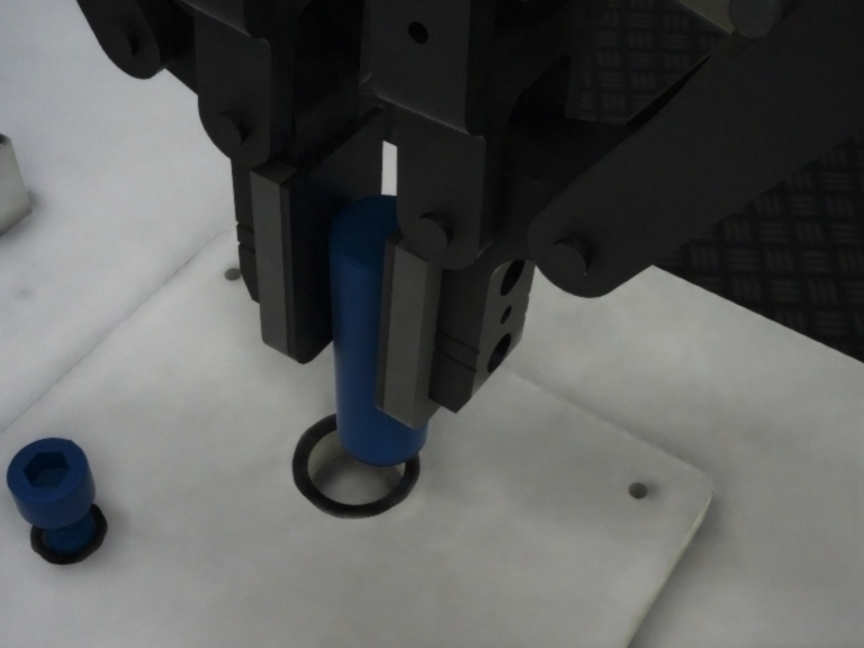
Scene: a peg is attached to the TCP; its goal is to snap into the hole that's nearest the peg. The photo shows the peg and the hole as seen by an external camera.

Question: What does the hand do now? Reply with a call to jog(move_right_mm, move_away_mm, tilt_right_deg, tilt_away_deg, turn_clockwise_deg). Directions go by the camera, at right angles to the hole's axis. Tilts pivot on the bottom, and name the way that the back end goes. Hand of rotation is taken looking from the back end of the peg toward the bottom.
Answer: jog(-4.7, -1.7, 0, 0, 0)
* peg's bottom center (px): (382, 430)
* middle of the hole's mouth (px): (356, 463)
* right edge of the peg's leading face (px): (427, 429)
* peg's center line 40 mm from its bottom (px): (382, 273)
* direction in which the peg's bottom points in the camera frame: [-0.03, 0.65, 0.76]
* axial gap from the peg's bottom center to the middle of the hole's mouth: 7 mm
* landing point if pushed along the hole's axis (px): (382, 454)
